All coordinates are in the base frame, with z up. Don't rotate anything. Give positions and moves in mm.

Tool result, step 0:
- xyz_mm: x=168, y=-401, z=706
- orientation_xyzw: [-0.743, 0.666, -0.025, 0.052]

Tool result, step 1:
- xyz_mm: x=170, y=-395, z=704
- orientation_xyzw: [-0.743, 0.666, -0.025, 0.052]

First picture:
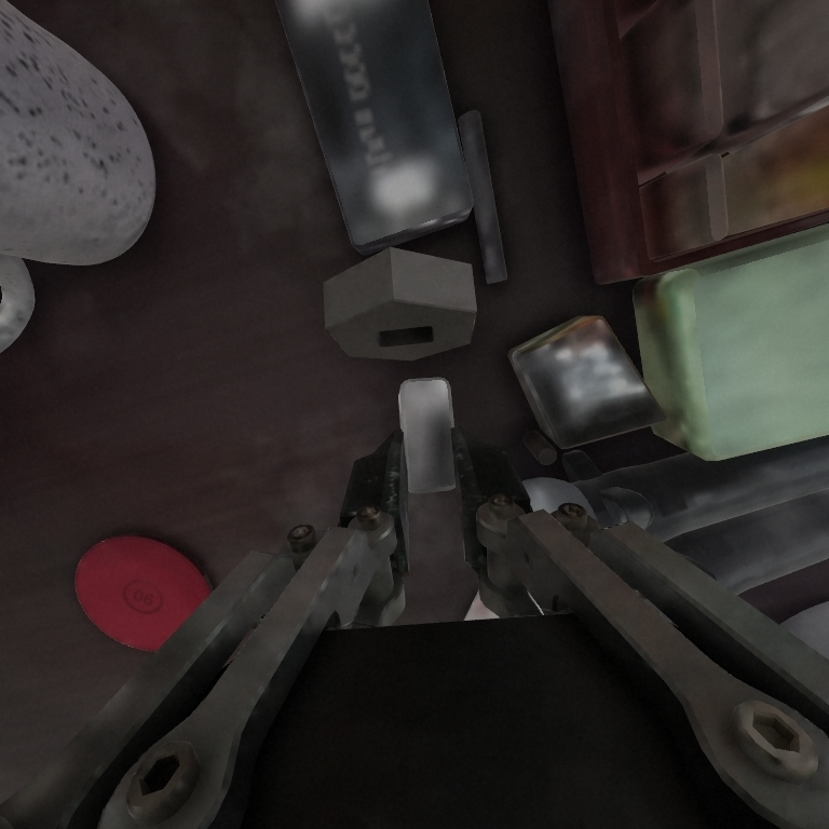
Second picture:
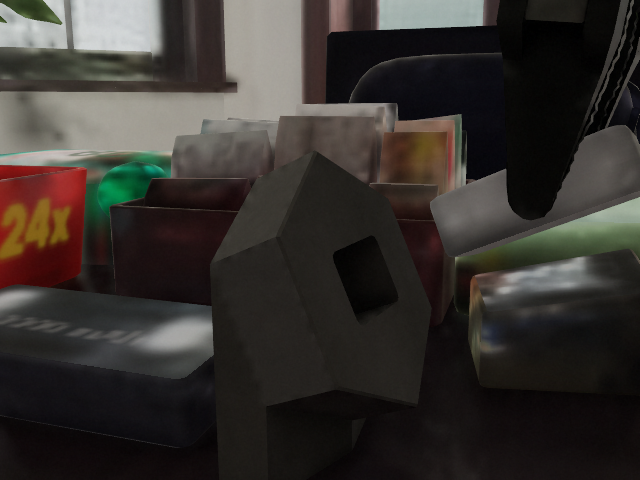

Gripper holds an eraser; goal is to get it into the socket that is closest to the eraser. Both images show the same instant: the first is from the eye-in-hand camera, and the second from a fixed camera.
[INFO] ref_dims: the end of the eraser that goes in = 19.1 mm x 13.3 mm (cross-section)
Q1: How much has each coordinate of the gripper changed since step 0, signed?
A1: x=2, y=6, z=-2
